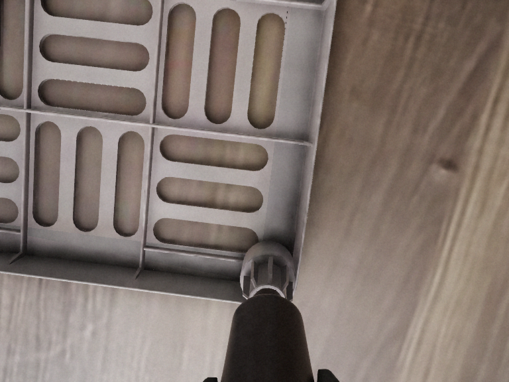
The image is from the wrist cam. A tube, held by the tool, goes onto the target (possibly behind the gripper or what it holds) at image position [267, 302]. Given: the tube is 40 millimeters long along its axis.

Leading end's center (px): (267, 321)
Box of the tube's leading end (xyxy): [232, 291, 302, 348]
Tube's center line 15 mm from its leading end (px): (267, 356)
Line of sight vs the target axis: 24 degrees
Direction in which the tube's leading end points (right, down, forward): [0.03, -0.36, 0.93]

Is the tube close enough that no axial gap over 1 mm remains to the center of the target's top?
No
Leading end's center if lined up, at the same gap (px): (266, 327)
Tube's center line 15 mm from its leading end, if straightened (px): (267, 346)
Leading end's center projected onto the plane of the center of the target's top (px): (267, 297)

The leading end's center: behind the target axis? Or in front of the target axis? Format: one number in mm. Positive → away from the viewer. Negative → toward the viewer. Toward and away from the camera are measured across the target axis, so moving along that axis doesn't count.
-2.1

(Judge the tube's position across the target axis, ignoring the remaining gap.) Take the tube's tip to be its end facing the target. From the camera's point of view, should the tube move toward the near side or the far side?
Toward the far side.

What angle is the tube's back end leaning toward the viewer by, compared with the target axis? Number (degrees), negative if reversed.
-13

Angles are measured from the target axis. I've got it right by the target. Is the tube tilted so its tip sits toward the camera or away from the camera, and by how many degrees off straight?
Tip toward the camera, 13°
